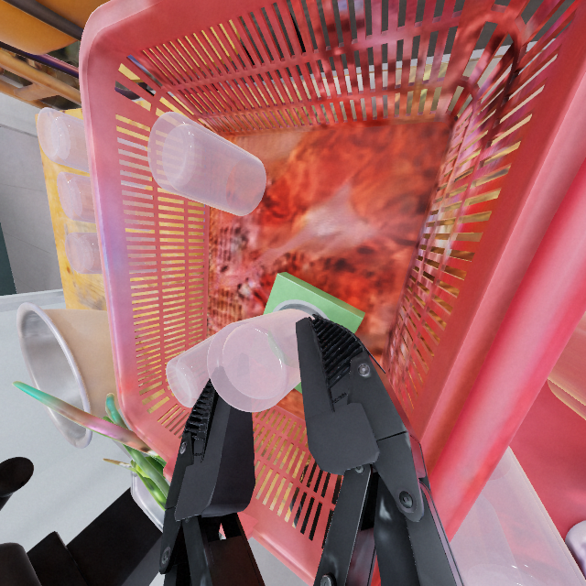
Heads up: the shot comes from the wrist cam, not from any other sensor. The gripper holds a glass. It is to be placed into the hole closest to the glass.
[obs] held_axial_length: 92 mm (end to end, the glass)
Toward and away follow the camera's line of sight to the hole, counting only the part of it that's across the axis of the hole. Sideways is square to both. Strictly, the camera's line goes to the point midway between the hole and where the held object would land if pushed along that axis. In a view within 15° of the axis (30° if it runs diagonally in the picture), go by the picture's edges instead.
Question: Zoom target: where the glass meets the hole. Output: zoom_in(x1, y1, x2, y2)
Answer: zoom_in(180, 270, 360, 450)
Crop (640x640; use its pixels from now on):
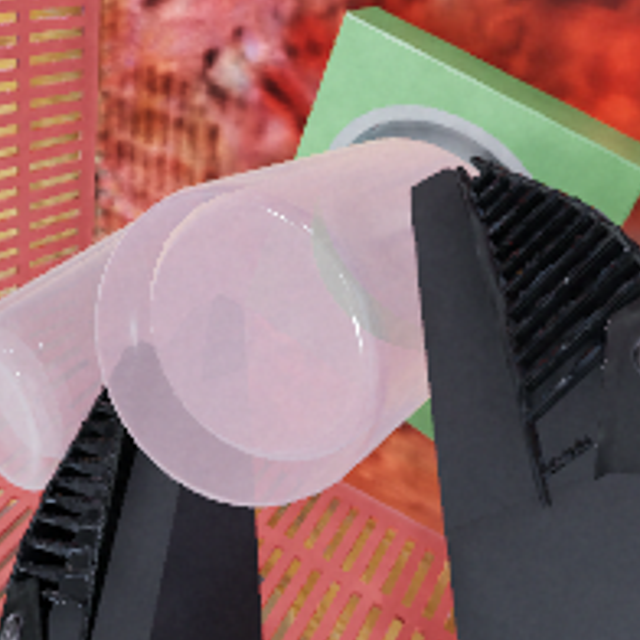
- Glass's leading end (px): (409, 245)
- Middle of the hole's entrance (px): (430, 223)
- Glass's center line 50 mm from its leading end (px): (332, 284)
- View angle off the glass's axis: 21 degrees
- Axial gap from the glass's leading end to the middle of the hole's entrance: 16.8 mm
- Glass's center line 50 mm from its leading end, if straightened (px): (311, 337)
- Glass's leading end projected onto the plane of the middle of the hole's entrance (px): (432, 223)
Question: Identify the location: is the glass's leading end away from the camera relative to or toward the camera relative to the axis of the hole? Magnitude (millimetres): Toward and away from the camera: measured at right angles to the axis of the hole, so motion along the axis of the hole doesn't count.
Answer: Toward, 0.5 mm
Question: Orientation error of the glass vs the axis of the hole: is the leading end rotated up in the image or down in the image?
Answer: Down
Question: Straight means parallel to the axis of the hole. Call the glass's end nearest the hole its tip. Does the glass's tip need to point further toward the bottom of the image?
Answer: No
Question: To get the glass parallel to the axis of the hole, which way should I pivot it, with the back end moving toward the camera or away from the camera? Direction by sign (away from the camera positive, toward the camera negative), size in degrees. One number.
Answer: 14
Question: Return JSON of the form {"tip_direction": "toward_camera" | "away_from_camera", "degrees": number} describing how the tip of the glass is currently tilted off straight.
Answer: {"tip_direction": "away_from_camera", "degrees": 14}
